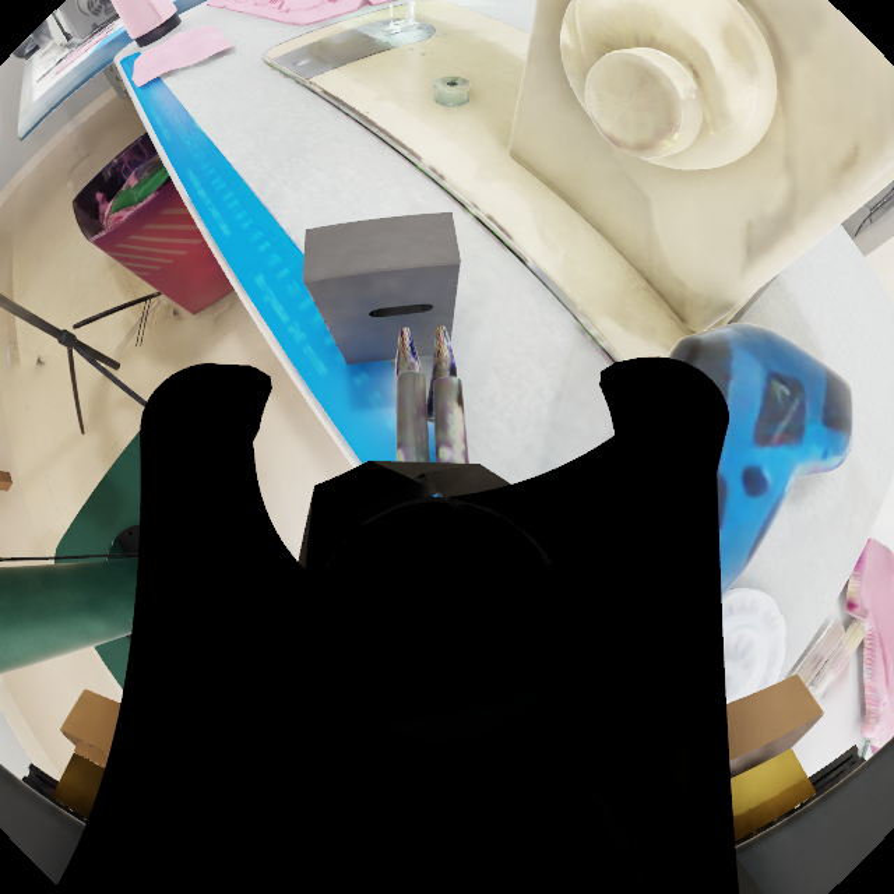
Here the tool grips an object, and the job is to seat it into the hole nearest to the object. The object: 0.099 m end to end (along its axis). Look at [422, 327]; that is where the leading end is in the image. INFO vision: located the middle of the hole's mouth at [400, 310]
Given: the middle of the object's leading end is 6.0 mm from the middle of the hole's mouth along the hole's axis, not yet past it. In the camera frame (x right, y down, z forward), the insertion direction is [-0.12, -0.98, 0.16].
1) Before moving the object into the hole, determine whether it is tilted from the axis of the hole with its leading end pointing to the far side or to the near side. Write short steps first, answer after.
If it were straight, the object would be seen about 63° from end-on
It's seen about 53° from end-on
Its rear end leans 63 - 53 = 10° to the near side, so its leading end points to the far side
=> Far side
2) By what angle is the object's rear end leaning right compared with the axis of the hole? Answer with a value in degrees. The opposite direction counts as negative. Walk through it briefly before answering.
Leading end at [422, 327]
30 mm back along its center line: [426, 426]
If it were straight, that would be at [434, 432]
The difference has a component of 7.6 px left
At about 4.0 px/mm, that's 7.6 / 4.0 = 1.9 mm
Its rear end leans asin(1.9 / 30) = 4° that way, so its leading end points right
=> -4
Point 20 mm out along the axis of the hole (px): [407, 376]
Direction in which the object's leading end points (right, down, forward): [-0.06, -0.94, 0.33]
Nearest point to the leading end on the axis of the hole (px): [402, 329]
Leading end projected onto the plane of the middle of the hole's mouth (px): [420, 308]
